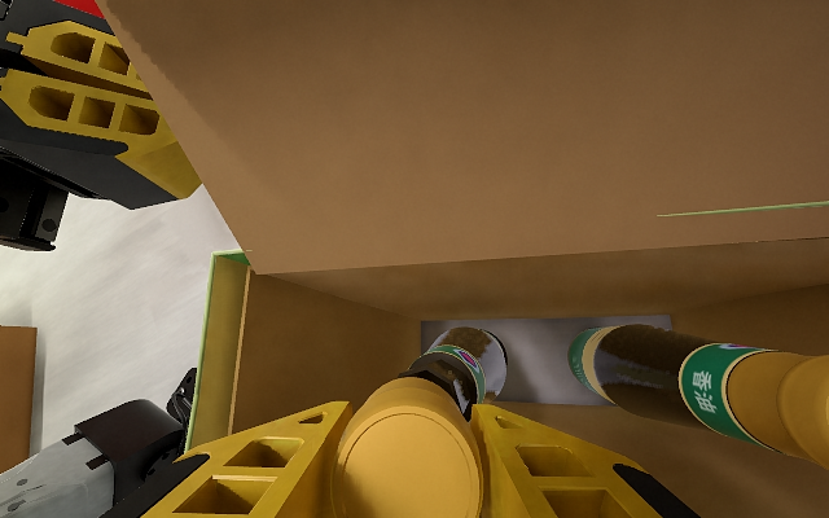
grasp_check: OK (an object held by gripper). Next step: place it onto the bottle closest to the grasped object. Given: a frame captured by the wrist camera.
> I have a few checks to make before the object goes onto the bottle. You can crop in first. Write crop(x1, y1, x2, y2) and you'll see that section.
crop(340, 328, 530, 518)
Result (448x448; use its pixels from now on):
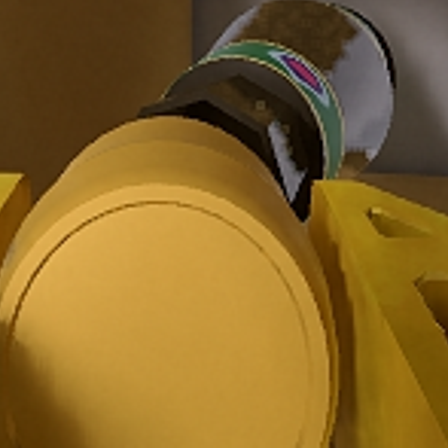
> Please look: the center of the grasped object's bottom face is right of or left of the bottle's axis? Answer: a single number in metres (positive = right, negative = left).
-0.0003
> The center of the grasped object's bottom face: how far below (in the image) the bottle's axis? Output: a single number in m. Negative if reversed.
0.0049
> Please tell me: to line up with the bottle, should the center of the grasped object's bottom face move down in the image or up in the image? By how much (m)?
Up, 0.0049 m
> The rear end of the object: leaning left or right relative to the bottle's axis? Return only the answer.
Right
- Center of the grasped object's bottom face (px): (167, 252)
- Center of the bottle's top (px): (195, 188)
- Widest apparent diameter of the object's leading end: 286 px
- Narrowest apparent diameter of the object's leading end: 256 px
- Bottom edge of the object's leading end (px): (167, 402)
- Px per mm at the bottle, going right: 6.4
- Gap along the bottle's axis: 0.0147 m
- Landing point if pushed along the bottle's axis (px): (194, 223)
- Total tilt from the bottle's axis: 14°
